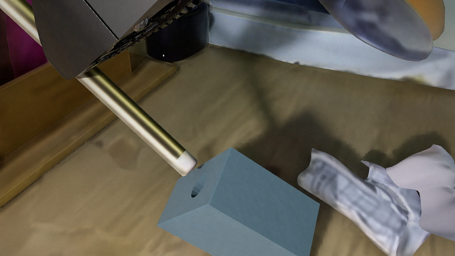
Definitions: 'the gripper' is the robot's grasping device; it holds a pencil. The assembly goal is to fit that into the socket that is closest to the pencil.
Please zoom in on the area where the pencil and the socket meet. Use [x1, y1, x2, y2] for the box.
[130, 120, 230, 220]
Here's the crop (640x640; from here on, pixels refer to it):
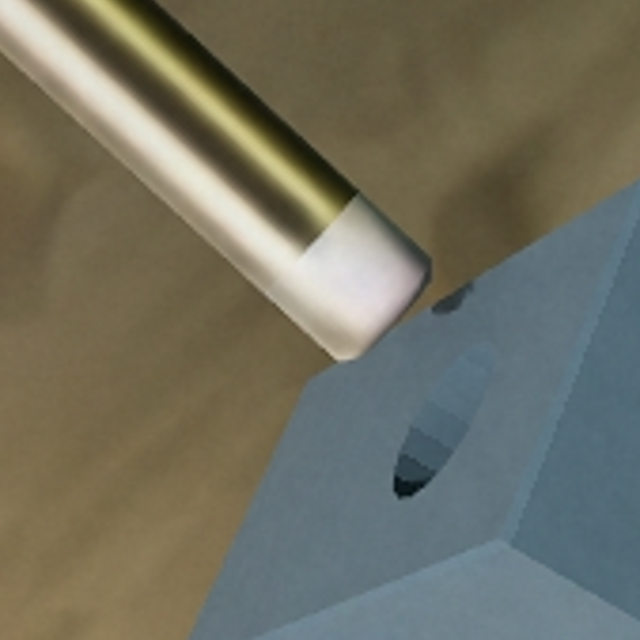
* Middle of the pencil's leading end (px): [394, 317]
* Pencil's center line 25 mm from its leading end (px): [94, 39]
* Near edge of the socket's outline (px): [466, 433]
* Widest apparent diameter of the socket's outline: 179 px
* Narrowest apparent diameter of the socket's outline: 52 px
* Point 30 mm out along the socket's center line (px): [10, 163]
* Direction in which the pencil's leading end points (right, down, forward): [0.72, 0.69, 0.10]
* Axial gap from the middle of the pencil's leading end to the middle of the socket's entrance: 4.9 mm
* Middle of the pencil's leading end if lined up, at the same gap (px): [376, 379]
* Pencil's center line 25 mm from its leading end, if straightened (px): [42, 106]
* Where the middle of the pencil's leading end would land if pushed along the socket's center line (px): [458, 356]
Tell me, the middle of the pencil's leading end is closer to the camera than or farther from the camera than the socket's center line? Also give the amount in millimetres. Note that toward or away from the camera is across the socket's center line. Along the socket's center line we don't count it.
Farther, 4.0 mm
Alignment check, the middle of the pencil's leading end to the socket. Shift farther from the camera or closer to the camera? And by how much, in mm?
Closer, 4.0 mm
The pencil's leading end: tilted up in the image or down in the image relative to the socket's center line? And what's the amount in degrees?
Down, 12 degrees
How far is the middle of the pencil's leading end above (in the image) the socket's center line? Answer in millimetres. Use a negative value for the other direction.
+3.7
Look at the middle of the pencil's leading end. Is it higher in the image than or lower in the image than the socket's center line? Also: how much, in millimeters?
Higher, 3.7 mm
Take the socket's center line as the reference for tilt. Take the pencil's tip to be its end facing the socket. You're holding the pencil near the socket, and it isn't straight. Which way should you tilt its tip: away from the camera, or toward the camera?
away
